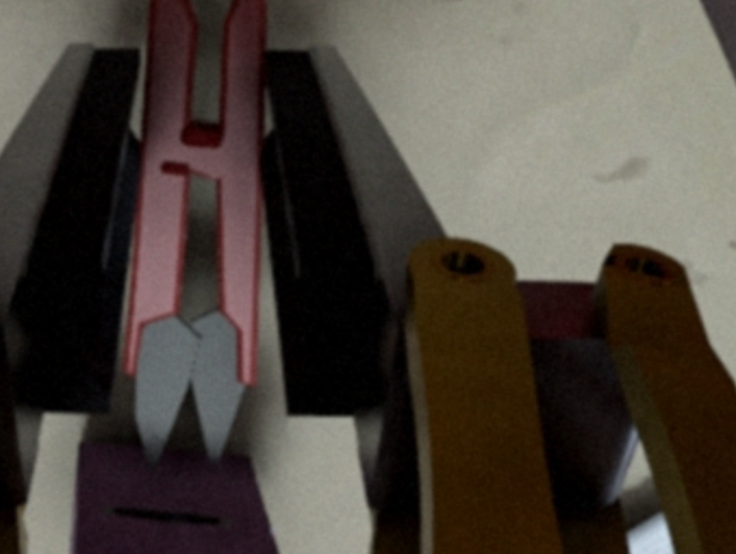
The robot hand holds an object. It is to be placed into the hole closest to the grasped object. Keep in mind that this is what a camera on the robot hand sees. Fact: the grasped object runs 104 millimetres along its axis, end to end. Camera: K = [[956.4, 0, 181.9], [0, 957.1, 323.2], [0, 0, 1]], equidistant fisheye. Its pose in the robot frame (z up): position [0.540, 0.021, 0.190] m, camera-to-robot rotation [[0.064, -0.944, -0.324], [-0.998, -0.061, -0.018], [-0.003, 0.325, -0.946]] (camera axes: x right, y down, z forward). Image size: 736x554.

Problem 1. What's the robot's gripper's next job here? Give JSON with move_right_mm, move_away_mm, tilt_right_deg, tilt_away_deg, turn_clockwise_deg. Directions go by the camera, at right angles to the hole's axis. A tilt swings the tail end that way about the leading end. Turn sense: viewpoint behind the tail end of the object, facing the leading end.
{"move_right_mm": -1.8, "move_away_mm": -9.2, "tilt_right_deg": 4, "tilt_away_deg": 9, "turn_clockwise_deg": 0}
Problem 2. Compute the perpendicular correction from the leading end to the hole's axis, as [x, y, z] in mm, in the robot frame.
[0.2, 2.3, 9.1]
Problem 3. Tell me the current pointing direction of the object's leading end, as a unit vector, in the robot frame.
[-0.99, -0.01, -0.15]
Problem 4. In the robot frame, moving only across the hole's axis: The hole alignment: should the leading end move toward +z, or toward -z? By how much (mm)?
+z, 9.1 mm
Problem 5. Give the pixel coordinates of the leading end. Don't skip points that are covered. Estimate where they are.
(182, 475)
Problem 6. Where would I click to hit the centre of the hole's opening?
(167, 516)
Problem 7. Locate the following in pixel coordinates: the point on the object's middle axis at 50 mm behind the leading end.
(196, 242)
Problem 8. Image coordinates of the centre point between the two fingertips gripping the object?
(201, 109)
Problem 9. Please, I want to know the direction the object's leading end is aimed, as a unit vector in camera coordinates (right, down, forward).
[-0.05, 0.89, 0.46]
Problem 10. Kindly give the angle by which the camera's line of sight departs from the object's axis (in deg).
53.4°
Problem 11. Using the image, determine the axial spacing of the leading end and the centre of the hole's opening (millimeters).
4.5 mm
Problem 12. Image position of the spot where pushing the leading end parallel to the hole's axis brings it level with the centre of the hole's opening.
(179, 495)
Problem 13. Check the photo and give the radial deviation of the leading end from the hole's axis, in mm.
9.4 mm
